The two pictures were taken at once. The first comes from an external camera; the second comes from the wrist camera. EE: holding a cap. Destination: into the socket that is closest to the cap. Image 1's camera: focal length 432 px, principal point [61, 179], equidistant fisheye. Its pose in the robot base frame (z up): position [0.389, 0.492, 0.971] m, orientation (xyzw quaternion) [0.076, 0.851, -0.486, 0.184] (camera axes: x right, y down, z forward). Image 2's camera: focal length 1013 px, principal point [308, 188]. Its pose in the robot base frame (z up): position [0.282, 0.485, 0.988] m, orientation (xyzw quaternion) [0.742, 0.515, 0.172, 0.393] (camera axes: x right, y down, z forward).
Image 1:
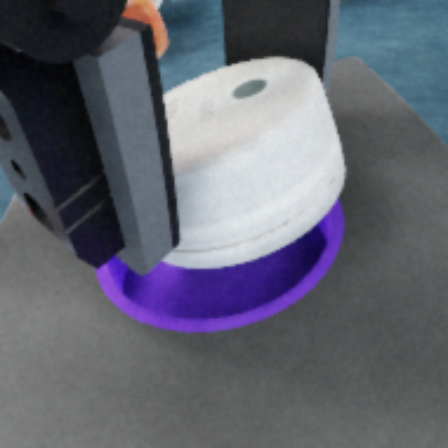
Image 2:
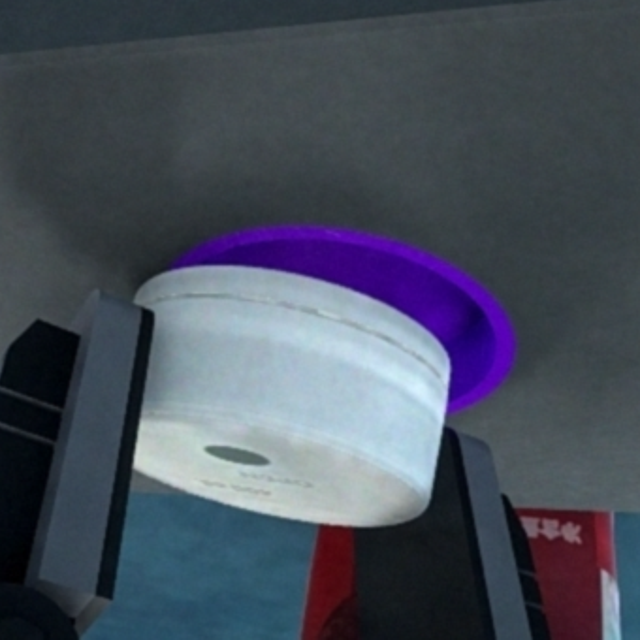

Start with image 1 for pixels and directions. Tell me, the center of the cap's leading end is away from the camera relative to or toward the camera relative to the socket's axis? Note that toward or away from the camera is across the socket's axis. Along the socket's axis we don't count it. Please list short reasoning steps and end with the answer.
Image 1: leading end at [239, 191], socket at [215, 224]
Image 2: leading end at [290, 339], socket at [331, 337]
Let g be the gap along the axis, d the offset away from image 1's camera, and s the offset to the right in image 1
s ≈ 5.7 mm
In image 1 it looks 4.8 mm out along the axis: 0.76 g + 0.64 d - 0.03 s = 4.8
In image 2 it looks -5.0 mm across the axis (right is positive): -0.94 d - 0.35 s = -5.0
Solving: g = 3.8 mm, d = 3.2 mm
Answer: away
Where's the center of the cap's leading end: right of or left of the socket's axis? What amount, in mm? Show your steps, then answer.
Leading end at [239, 191], socket at [215, 224]
Gap along the axis ≈ 3.7 mm
Pushed straight in, it lands at [242, 207]
Its miss has a component of 30.1 px right
Scale that way ≈ 5.3 px/mm
Offset = 30.1 / 5.3 = 5.7 mm
Answer: 5.7 mm right
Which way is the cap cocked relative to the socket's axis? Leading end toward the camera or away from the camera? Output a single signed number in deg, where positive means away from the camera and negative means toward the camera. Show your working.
If it were straight, the cap would be seen about 53° from end-on
It's seen about 60° from end-on
Its back end leans 60 - 53 = 7° away from the camera, so its leading end points toward the camera
Answer: -7
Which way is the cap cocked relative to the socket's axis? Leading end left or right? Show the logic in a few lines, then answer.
Leading end at [239, 191]
10 mm back along its center line: [220, 145]
If it were straight, that would be at [228, 145]
The difference has a component of 7.9 px left
At about 5.69 px/mm, that's 7.9 / 5.69 = 1.4 mm
Its back end leans asin(1.4 / 10) = 8° that way, so its leading end points right
Answer: right
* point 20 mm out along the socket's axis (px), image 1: [189, 130]
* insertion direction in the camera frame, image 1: [0.39, 0.80, 0.46]
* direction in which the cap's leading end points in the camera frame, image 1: [0.49, 0.81, 0.32]
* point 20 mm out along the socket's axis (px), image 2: [308, 481]
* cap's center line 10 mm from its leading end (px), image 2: [273, 415]
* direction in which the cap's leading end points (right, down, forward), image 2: [0.21, -0.85, 0.49]
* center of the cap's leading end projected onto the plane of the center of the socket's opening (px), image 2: [295, 314]
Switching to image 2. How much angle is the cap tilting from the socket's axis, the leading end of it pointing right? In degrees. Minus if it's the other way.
+3
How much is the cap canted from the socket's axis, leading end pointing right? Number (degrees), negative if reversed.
+3
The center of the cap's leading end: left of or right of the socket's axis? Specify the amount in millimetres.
5.1 mm left
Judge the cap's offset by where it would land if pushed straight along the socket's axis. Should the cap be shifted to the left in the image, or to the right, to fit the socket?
It should be shifted to the right.
